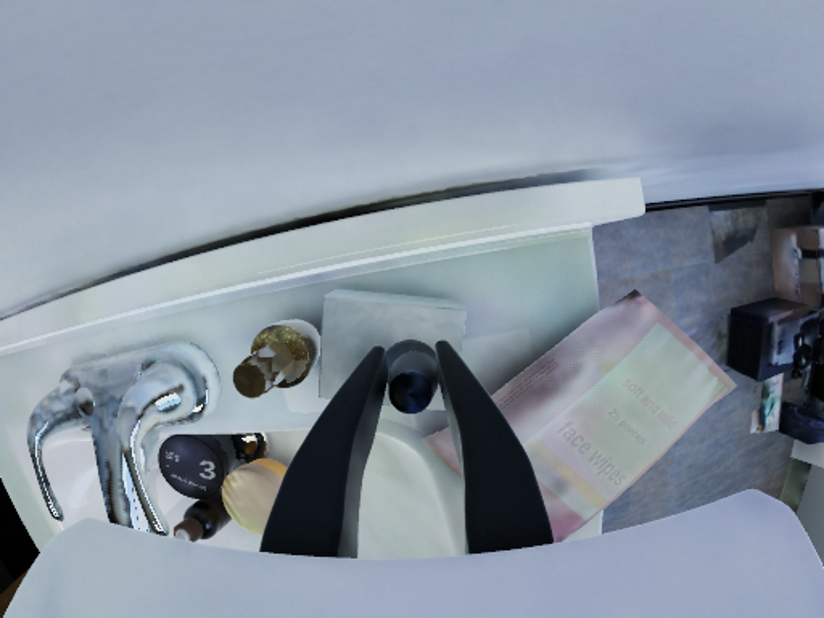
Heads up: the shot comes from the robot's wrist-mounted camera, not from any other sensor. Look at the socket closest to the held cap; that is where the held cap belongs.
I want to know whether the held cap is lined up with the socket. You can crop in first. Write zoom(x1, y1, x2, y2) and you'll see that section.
zoom(320, 290, 490, 460)
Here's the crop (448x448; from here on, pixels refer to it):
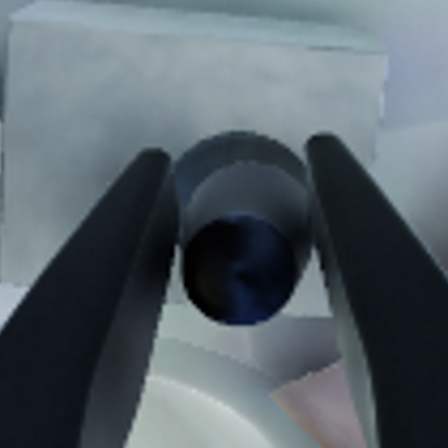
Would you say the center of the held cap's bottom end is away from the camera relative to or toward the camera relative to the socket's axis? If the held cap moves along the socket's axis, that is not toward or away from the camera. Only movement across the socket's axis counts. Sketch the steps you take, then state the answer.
Leading end at [251, 226], socket at [239, 205]
Gap along the axis ≈ 5.6 mm
Pushed straight in, it lands at [251, 216]
Its miss has a component of 10.3 px away from the camera
Scale that way ≈ 5.3 px/mm
Offset = 10.3 / 5.3 = 1.9 mm
=> away
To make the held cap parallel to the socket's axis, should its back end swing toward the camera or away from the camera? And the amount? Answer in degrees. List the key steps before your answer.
If it were straight, the held cap would be seen about 18° from end-on
It's seen about 11° from end-on
Its back end leans 18 - 11 = 7° toward the camera, so its leading end points away from the camera
=> away, 7°
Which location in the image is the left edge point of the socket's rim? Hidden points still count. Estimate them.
[163, 200]
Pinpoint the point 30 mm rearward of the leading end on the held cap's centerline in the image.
[240, 264]
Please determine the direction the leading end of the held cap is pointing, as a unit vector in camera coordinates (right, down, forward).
[0.06, -0.02, 1.00]
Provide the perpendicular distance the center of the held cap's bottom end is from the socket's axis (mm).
2.9 mm
